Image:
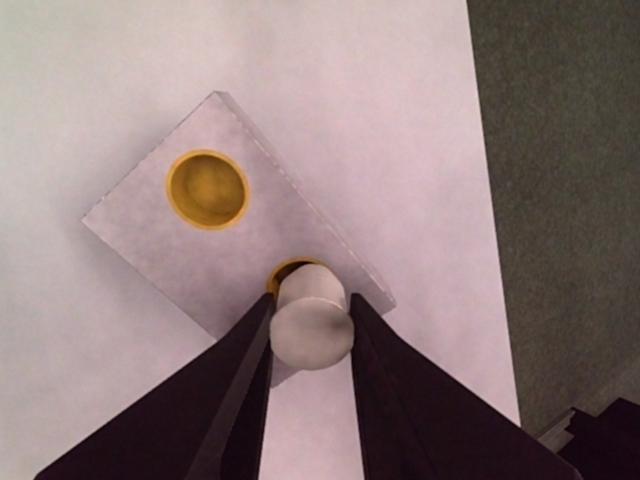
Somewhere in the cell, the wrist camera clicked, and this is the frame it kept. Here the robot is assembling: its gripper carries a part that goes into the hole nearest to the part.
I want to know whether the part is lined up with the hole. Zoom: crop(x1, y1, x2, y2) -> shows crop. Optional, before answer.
crop(250, 210, 410, 370)
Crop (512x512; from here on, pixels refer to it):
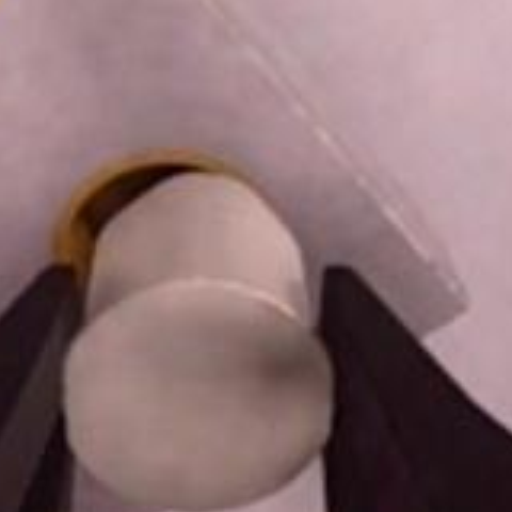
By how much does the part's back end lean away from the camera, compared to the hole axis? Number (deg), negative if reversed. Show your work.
Leading end at (197, 267)
20 mm back along its center line: (197, 366)
If it were straight, that would be at (198, 369)
The difference has a component of 2.7 px toward the camera
At about 8.28 px/mm, that's 2.7 / 8.28 = 0.3 mm
Its back end leans asin(0.3 / 20) = 1° that way, so its leading end points away from the camera
Final answer: -1
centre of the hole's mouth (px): (168, 256)
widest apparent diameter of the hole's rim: 208 px
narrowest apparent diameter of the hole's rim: 180 px
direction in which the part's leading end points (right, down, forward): [-0.02, -0.36, 0.93]
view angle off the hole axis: 30°
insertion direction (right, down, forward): [-0.03, -0.37, 0.93]
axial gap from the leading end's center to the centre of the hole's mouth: 2.3 mm
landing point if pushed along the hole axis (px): (197, 256)
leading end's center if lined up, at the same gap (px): (167, 266)
